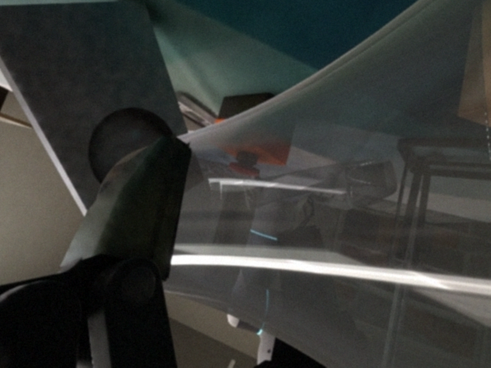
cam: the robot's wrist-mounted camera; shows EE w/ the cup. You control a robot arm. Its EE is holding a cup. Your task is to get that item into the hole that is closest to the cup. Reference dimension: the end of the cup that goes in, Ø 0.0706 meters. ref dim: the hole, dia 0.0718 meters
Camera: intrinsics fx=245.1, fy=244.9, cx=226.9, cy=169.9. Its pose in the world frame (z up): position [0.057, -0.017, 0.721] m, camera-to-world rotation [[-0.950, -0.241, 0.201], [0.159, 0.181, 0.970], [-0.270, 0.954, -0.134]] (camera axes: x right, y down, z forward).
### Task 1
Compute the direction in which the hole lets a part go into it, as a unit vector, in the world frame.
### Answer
[0.81, 0.58, 0.00]

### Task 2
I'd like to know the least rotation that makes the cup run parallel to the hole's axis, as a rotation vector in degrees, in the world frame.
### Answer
[-7, 10, -1]

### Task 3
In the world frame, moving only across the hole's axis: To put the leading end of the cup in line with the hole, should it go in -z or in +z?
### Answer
-z

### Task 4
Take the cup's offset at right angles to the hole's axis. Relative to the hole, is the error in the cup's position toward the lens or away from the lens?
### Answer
Toward the lens

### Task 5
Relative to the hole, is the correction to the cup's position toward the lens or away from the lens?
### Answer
Away from the lens

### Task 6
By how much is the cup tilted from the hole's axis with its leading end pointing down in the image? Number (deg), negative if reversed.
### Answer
13
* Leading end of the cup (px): [164, 211]
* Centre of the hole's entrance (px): [138, 153]
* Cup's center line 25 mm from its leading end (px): [193, 211]
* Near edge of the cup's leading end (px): [94, 201]
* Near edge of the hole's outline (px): [90, 138]
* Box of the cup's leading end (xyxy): [93, 146, 212, 282]
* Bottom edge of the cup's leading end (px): [153, 282]
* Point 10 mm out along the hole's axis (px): [143, 154]
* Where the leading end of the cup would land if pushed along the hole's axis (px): [115, 190]
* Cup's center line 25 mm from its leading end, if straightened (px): [191, 223]
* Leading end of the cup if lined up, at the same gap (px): [192, 159]
